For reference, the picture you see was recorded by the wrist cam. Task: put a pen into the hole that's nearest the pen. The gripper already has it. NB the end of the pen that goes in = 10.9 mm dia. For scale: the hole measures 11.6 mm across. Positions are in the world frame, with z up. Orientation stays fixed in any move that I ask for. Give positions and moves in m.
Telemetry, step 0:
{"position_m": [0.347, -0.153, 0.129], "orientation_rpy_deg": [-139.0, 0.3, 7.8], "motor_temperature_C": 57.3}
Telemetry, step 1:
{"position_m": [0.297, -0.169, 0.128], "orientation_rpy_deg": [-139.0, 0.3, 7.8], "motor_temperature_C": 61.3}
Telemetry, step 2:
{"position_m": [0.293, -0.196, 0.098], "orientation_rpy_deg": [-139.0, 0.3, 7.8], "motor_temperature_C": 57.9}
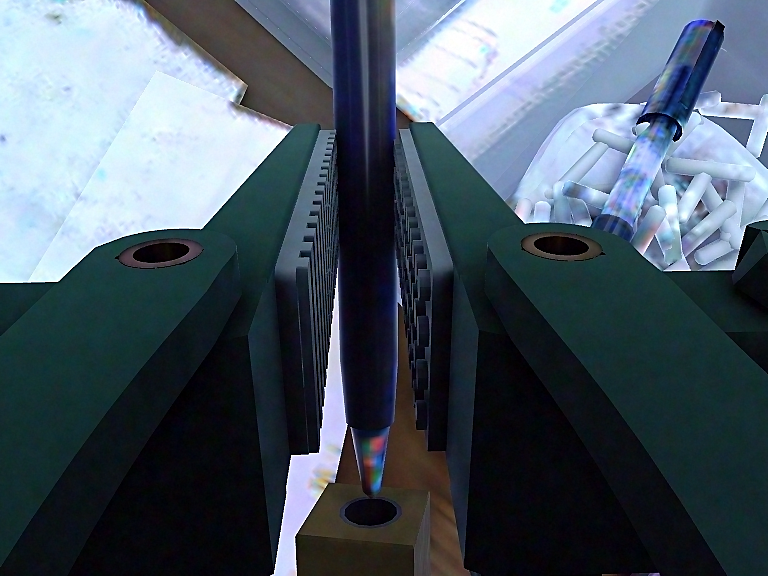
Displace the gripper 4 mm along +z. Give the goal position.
[0.293, -0.196, 0.102]

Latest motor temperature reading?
57.9 C
